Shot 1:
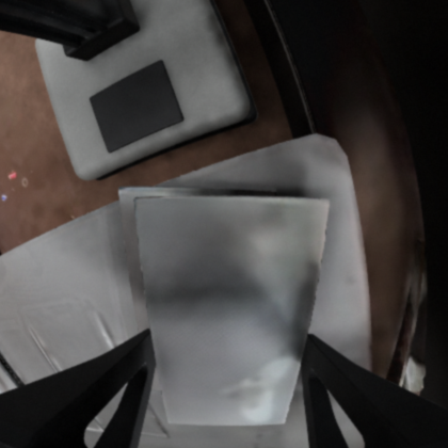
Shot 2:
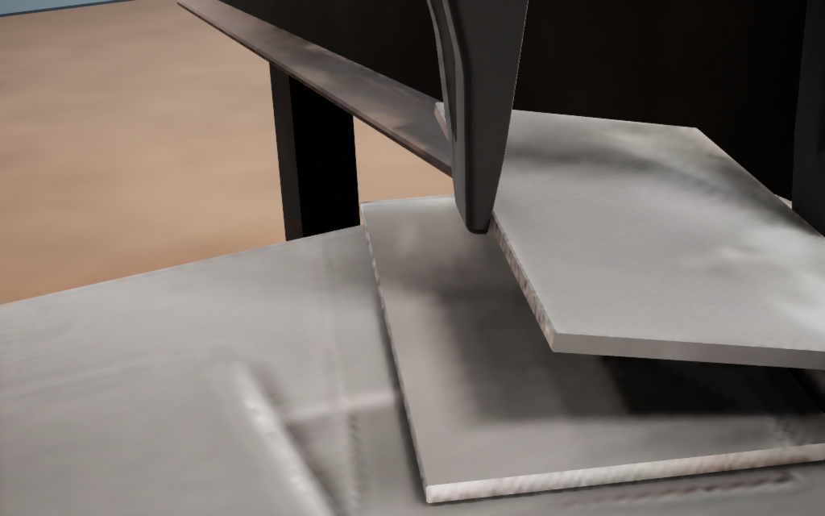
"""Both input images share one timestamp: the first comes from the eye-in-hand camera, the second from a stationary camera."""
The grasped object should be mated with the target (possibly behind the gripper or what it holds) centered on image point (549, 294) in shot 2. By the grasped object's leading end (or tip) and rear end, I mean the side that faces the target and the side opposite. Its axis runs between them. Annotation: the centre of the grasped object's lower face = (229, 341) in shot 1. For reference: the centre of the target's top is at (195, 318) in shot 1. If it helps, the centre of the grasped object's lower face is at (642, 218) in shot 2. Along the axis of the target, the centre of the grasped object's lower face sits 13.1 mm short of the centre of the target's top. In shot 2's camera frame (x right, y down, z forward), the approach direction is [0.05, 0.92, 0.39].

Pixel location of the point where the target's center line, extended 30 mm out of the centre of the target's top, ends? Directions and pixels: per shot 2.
(549, 136)
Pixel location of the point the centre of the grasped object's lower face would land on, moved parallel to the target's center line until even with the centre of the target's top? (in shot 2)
(640, 284)
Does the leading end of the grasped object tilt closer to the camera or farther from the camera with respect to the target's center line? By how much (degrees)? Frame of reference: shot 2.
3° closer
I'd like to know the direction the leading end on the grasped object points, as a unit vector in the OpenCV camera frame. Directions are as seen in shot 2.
[-0.13, 0.92, 0.37]
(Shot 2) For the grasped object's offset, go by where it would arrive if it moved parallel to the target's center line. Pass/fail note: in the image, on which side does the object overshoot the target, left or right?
Right
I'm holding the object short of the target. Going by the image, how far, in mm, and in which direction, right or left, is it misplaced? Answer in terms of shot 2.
16.3 mm, right
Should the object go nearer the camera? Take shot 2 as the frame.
Yes
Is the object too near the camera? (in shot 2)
No
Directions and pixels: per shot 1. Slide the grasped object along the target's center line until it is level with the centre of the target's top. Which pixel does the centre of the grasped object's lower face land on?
(234, 322)
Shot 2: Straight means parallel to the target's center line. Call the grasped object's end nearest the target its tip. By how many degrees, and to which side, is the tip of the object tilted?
10° to the left
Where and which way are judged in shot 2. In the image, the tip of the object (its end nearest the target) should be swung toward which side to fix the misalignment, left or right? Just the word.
right
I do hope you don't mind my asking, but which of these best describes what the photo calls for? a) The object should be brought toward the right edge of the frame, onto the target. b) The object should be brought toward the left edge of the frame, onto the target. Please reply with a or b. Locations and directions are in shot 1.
b
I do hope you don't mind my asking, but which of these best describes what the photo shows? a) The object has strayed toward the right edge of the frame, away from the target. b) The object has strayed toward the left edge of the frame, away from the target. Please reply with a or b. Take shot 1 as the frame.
a
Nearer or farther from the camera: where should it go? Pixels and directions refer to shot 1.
farther
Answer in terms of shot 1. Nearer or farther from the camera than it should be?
nearer
